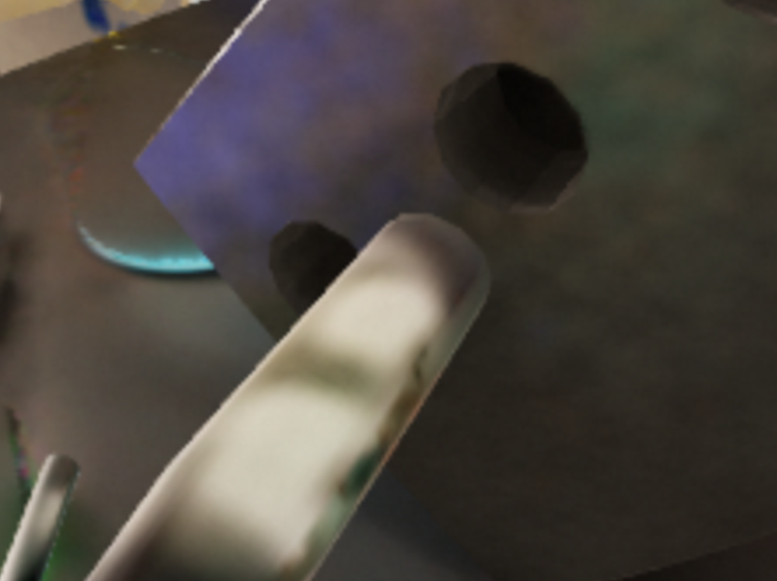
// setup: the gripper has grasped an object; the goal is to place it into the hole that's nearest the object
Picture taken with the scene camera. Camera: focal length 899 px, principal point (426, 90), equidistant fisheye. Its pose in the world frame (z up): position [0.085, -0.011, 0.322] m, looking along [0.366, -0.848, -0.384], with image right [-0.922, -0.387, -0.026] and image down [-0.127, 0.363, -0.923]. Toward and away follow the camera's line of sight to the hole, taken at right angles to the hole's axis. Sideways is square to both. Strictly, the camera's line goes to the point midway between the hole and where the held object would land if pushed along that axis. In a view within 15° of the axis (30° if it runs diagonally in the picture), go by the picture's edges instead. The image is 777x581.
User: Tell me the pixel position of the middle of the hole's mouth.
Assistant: (507, 141)
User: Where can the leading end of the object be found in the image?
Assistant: (434, 265)
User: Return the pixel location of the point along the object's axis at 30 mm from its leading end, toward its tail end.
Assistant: (234, 517)
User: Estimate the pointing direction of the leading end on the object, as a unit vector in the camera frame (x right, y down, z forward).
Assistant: [0.44, -0.43, 0.79]
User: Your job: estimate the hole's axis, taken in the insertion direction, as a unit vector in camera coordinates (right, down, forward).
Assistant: [0.47, -0.35, 0.81]
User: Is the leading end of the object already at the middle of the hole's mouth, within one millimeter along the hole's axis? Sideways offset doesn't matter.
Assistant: No
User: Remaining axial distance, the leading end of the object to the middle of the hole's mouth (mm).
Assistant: 19.5 mm
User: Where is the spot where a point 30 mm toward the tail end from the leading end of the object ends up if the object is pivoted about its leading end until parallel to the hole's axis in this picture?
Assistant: (217, 489)
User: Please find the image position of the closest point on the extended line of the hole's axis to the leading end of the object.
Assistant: (417, 230)
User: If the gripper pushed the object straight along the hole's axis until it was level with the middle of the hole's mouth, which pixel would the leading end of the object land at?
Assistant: (520, 171)
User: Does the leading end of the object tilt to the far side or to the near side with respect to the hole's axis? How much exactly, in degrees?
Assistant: Near side, 3 deg
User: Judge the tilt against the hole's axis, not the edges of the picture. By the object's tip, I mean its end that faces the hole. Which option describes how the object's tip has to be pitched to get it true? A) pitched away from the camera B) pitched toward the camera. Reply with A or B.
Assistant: A
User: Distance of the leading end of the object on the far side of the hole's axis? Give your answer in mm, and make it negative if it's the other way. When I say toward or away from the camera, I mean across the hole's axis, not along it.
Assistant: 1.6
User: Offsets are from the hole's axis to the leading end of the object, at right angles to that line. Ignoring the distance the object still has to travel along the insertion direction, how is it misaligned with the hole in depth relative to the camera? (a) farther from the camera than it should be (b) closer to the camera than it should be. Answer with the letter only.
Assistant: a
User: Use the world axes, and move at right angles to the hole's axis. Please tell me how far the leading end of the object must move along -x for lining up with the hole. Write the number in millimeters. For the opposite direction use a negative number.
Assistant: -1.5
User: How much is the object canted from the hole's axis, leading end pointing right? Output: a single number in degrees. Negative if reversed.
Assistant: -4
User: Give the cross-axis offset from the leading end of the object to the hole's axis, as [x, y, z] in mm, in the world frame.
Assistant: [1.5, -0.1, 3.1]
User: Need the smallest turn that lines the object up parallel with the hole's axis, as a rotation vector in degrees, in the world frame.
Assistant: [5, 0, -2]
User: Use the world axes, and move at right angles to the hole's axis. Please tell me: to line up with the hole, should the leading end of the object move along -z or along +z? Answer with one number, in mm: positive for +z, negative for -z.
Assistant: 3.1
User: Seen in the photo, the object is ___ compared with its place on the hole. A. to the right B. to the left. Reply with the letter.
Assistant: A
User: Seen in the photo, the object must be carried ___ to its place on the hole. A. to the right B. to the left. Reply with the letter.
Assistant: B
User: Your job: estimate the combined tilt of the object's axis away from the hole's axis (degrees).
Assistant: 5 deg
